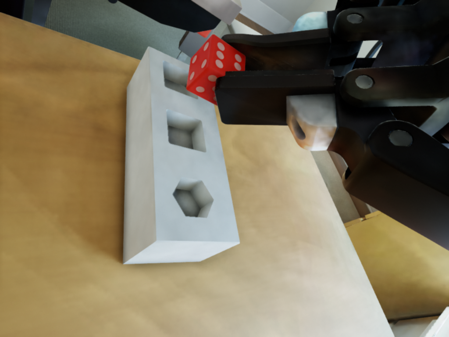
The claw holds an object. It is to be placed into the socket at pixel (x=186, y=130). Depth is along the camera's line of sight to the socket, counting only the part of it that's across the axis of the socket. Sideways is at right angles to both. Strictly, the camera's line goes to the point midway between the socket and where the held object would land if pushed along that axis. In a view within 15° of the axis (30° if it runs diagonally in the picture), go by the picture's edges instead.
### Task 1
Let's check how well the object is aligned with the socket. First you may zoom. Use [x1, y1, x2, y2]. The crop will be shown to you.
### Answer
[110, 0, 280, 170]
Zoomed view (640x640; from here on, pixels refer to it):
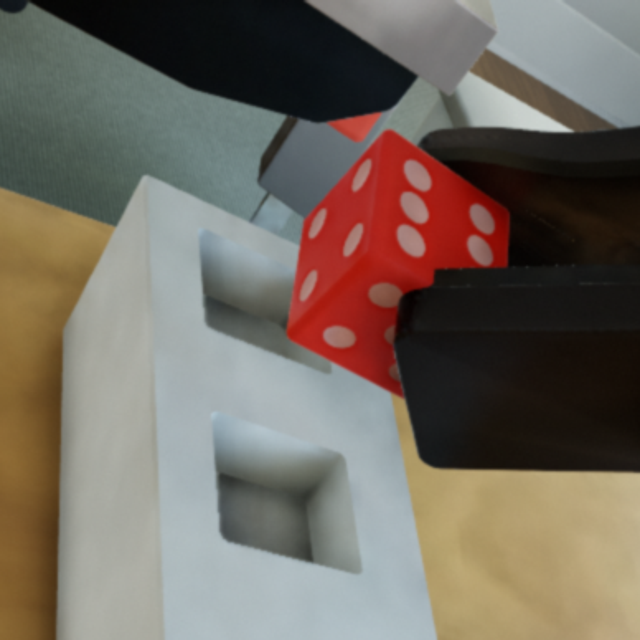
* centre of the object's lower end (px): (356, 313)
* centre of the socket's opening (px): (287, 493)
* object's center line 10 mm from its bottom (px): (415, 259)
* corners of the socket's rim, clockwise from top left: (211, 409), (344, 454), (363, 576), (220, 539)
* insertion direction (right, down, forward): [-0.59, 0.47, 0.65]
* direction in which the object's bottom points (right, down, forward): [-0.61, 0.26, 0.75]
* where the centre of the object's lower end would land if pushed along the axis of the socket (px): (276, 413)

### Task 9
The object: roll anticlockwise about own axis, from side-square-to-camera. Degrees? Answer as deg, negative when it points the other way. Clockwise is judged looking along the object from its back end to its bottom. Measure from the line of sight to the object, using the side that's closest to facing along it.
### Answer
+30

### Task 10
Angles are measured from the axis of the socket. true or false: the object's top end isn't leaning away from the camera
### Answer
true

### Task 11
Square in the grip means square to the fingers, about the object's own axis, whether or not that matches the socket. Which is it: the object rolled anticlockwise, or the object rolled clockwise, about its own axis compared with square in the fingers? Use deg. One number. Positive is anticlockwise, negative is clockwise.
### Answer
+1

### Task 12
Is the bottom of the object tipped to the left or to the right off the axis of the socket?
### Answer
left

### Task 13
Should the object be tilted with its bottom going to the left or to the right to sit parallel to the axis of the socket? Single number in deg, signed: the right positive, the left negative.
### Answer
+7

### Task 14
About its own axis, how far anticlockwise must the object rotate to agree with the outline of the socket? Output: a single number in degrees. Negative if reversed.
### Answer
+7

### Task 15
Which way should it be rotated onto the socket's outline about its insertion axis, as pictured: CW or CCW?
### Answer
CCW

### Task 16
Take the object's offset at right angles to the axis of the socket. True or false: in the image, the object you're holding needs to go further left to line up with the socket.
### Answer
False

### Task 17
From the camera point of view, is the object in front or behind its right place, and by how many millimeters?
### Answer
Behind, 9 mm

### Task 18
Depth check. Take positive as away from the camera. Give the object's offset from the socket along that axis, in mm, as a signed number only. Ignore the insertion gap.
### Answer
+9
